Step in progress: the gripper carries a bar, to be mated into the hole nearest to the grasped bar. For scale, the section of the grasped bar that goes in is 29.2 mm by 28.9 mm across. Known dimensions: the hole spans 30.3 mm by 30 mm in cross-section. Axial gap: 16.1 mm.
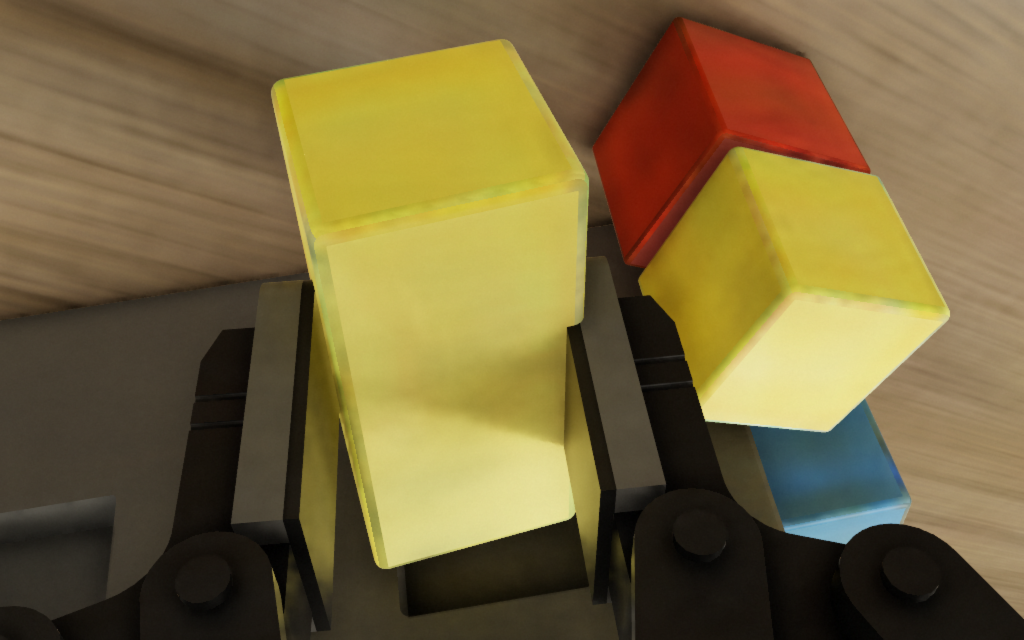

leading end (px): [454, 468]
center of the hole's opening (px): [486, 514]
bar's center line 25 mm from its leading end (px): [442, 354]
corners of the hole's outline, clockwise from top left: [387, 450], [563, 421], [597, 585], [400, 618]
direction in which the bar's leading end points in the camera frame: [0.02, 0.70, 0.71]
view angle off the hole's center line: 28 degrees
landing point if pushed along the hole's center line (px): [465, 518]
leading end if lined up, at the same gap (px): [476, 463]
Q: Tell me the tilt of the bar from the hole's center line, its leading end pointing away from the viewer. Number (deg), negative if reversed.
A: -6
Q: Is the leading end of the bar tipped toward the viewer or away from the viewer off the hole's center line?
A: toward
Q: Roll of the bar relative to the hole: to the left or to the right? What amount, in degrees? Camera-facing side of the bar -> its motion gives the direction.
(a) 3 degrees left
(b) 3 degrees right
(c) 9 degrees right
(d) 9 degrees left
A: c
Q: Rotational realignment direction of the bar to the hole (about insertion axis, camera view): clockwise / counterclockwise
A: clockwise
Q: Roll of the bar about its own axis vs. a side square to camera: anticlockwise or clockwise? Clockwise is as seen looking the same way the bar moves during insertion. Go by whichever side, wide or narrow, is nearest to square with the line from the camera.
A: anticlockwise
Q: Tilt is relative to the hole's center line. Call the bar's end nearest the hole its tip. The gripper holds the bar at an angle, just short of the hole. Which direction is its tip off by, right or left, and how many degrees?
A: Left, 4 degrees
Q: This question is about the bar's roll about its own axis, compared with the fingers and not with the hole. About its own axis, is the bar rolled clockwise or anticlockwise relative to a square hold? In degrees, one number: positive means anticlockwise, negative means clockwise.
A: +12
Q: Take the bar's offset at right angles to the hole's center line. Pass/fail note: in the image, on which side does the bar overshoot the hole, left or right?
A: Left
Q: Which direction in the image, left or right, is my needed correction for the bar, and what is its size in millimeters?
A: Right, 3 mm
